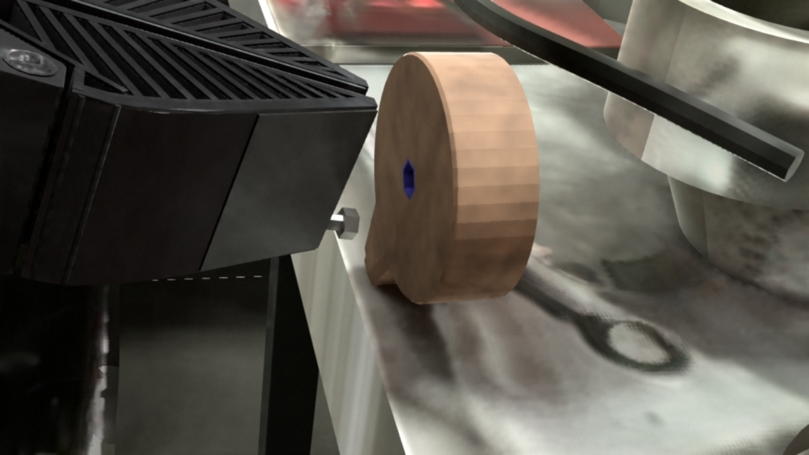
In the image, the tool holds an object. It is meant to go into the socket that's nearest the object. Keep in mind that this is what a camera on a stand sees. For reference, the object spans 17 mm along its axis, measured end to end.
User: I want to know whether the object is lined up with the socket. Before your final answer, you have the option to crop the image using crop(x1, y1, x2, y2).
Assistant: crop(290, 140, 490, 340)
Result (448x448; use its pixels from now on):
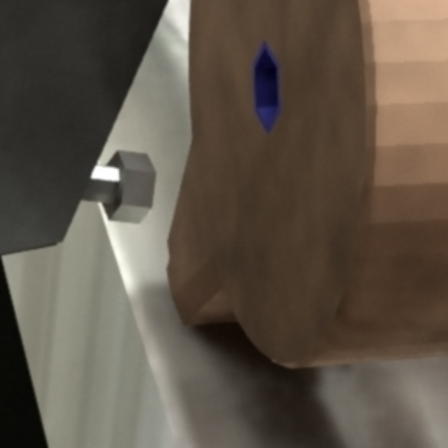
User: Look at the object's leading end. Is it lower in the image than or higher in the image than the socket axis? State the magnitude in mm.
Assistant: Lower, 7.2 mm
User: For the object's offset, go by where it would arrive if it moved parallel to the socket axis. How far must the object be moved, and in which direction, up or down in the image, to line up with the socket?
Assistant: 7.2 mm up
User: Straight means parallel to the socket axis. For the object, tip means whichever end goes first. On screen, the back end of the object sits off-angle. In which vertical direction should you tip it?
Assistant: Down
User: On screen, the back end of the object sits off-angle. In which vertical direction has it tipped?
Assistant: Up
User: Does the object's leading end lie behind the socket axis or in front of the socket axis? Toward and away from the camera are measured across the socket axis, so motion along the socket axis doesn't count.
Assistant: In front
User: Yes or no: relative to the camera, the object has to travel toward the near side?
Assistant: No
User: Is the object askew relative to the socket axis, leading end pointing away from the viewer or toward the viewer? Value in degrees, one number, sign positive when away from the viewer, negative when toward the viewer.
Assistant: 6
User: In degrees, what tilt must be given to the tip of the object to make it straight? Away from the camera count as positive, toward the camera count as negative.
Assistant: -6°
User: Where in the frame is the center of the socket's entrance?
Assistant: (266, 87)
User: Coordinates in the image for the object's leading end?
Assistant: (143, 188)
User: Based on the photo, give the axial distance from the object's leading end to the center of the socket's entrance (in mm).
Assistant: 11.7 mm
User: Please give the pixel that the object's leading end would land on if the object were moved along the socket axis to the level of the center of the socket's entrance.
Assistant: (294, 181)
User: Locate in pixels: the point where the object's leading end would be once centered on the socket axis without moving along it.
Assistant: (119, 93)
